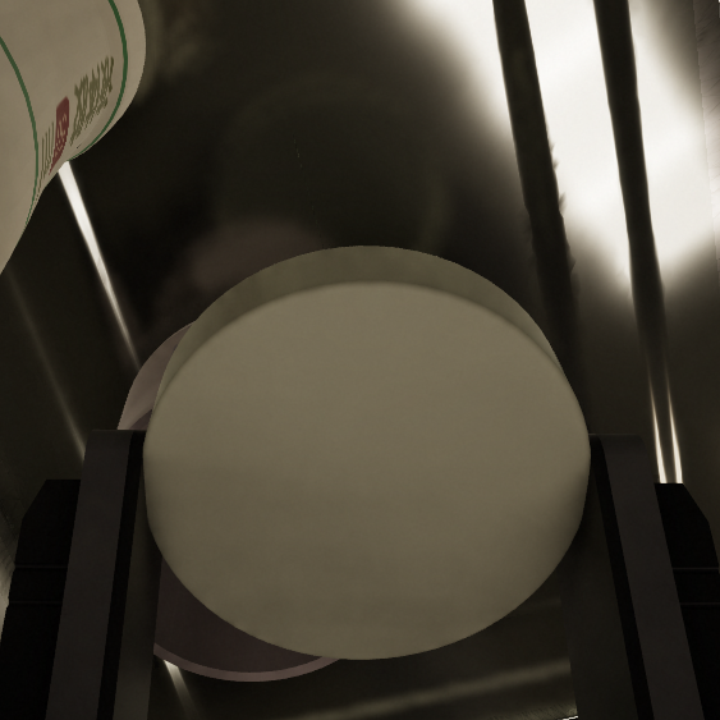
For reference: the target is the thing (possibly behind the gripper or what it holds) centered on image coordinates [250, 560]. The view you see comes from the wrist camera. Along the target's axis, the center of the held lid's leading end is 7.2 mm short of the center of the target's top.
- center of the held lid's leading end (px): [361, 440]
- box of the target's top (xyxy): [91, 421, 406, 681]
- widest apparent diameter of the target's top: 315 px
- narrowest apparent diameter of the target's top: 260 px
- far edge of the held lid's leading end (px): [360, 602]
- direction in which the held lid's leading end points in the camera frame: [-0.01, -0.45, 0.89]
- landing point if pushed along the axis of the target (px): [358, 414]
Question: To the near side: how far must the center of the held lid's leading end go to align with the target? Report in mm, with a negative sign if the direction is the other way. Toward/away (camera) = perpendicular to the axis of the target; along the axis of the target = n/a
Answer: -23.3
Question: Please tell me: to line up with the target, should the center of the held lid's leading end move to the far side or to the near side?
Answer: far side
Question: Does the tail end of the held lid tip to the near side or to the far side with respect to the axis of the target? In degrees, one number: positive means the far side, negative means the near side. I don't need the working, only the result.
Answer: +2.1
